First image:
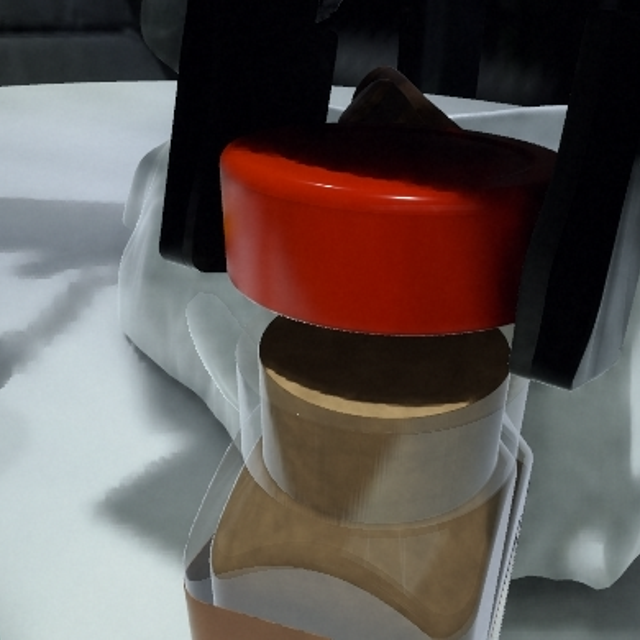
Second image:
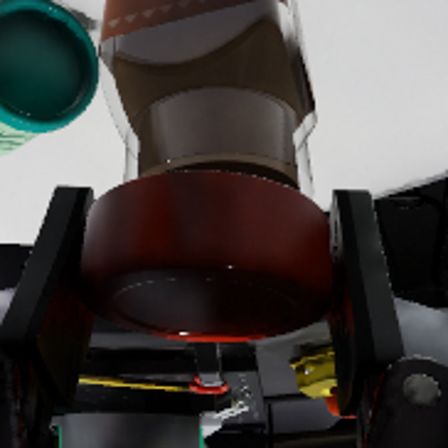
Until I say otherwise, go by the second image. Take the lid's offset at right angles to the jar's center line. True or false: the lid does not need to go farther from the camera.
False
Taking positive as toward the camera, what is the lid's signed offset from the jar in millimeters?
+5.6 mm
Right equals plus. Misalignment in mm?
-2.2 mm
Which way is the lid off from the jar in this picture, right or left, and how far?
Left, 2.2 mm
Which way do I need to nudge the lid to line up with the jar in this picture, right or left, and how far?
Right, 2.2 mm
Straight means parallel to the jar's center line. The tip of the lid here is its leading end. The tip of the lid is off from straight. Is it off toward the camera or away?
away
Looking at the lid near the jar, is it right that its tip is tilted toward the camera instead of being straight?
No
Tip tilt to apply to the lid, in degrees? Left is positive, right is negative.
+4°
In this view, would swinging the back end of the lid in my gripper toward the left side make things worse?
Yes
